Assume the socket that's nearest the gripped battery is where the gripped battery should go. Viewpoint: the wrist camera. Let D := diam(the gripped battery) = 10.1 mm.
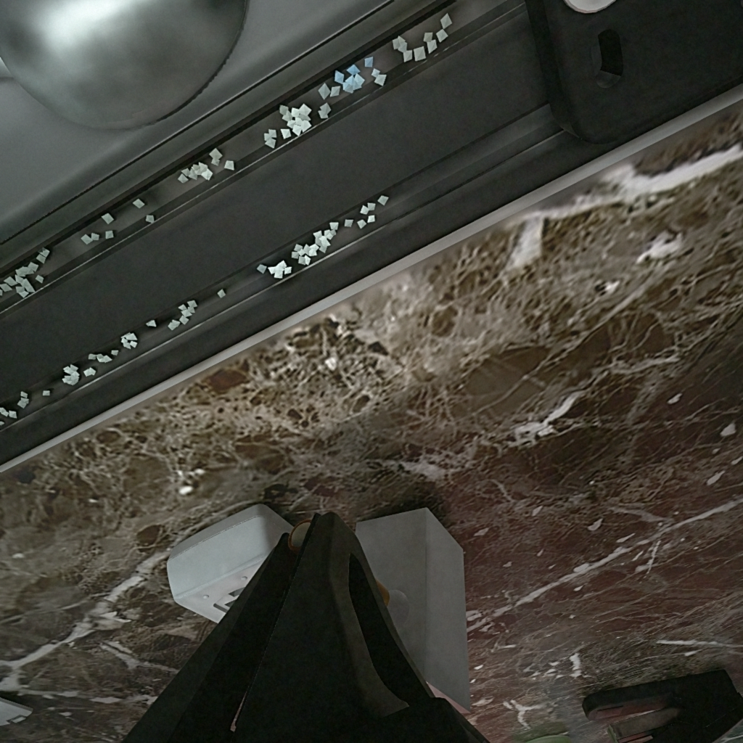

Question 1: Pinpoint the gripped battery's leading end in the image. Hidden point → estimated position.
[378, 602]
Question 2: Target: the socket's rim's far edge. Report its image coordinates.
[377, 600]
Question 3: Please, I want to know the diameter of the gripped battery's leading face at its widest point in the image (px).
32
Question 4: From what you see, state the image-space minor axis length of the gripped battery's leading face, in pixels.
24
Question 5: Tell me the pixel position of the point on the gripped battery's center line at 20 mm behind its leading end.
[346, 573]
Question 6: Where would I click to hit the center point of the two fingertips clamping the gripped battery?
[319, 540]
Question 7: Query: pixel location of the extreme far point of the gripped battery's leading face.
[369, 595]
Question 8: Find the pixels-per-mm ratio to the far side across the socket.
2.4
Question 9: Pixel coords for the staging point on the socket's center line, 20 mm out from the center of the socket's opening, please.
[361, 587]
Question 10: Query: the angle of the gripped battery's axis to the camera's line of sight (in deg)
40
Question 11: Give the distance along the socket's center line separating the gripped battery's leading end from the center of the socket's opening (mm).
13.7
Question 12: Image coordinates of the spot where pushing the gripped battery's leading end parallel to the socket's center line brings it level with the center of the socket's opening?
[398, 618]
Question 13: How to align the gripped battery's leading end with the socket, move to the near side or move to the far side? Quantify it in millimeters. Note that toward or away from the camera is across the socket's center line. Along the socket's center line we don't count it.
4.2 mm to the far side
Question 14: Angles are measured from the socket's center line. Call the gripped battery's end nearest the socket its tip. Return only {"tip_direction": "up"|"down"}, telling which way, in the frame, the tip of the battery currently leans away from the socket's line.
{"tip_direction": "down"}
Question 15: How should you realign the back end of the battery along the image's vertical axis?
Tilt it down
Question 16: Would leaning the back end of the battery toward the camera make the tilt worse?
No
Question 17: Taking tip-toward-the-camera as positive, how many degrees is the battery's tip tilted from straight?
3 degrees
